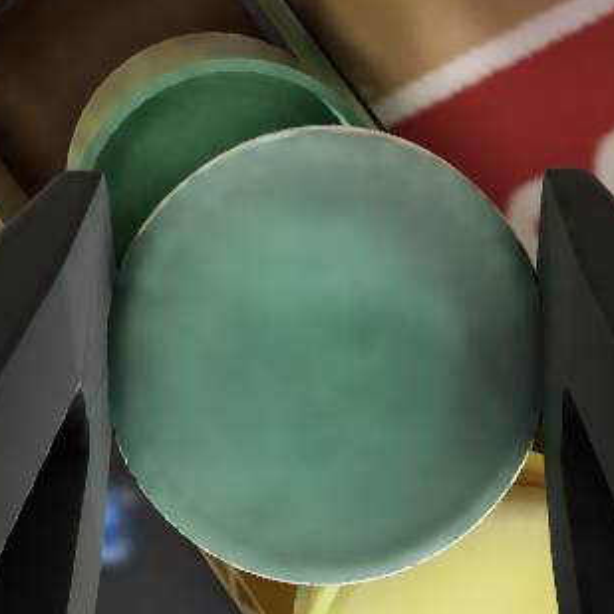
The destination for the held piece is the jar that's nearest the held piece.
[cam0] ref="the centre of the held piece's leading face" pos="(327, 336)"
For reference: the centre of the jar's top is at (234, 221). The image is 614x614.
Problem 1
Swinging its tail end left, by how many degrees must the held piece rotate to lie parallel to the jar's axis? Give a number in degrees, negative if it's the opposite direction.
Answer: -8
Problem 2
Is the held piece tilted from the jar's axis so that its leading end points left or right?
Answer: right
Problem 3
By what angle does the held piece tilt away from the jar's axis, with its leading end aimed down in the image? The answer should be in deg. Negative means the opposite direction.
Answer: 5
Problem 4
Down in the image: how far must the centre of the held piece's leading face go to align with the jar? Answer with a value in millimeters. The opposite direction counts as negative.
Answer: -7
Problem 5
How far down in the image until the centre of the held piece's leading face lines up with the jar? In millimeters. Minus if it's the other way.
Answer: -7
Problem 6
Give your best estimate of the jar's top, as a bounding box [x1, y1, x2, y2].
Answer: [67, 58, 395, 384]
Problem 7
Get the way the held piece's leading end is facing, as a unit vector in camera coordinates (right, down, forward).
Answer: [-0.03, 0.07, 1.00]
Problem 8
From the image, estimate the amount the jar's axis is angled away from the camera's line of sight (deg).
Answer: 11°
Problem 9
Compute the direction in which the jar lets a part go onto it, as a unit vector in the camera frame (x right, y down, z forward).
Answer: [-0.17, -0.01, 0.99]
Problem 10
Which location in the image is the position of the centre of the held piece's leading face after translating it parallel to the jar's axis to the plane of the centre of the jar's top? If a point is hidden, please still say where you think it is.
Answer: (312, 310)
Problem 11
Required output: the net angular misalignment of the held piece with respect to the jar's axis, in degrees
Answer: 9°
